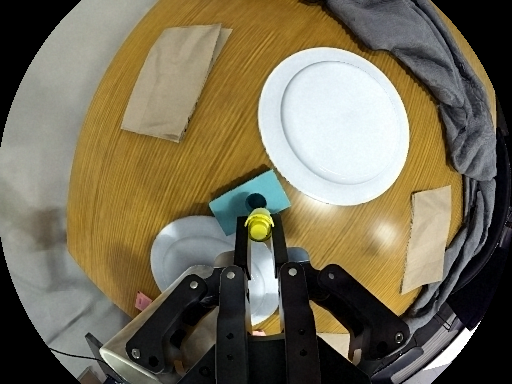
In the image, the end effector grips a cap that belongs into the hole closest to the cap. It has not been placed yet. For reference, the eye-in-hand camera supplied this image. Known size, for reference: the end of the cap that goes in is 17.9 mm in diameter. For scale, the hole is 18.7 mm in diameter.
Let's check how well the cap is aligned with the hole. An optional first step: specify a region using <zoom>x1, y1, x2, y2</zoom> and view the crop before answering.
<zoom>210, 180, 310, 280</zoom>
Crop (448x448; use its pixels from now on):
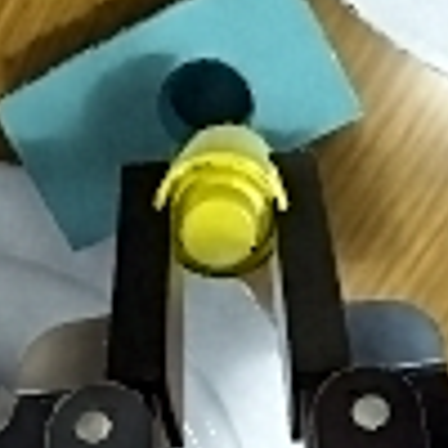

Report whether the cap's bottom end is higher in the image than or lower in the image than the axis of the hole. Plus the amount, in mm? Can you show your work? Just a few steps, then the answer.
Leading end at (227, 170), hole at (205, 106)
Gap along the axis ≈ 28.4 mm
Pushed straight in, it lands at (236, 128)
Its miss has a component of 21.5 px down in the image
Scale that way ≈ 5.03 px/mm
Offset = 21.5 / 5.03 = 4.3 mm
Final answer: 4.3 mm lower

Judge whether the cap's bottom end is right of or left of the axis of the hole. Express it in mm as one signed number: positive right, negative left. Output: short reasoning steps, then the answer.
Leading end at (227, 170), hole at (205, 106)
Gap along the axis ≈ 28.4 mm
Pushed straight in, it lands at (236, 128)
Its miss has a component of 31.0 px right
Scale that way ≈ 5.15 px/mm
Offset = 31.0 / 5.15 = 6.0 mm
Final answer: 6.0

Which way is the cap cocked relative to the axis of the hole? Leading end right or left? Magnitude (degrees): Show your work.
Leading end at (227, 170)
20 mm back along its center line: (221, 214)
If it were straight, that would be at (218, 211)
The difference has a component of 2.2 px right
At about 7.36 px/mm, that's 2.2 / 7.36 = 0.3 mm
Its rear end leans asin(0.3 / 20) = 1° that way, so its leading end points left
Final answer: 1° left

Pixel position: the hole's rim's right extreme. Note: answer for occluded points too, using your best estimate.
(254, 107)

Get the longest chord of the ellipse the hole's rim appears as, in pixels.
97

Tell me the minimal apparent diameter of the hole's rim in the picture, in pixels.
93

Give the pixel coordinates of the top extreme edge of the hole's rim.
(205, 58)

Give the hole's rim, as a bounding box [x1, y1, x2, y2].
[157, 58, 254, 153]

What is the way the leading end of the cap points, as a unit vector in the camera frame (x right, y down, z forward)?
[0.07, -0.16, 0.98]
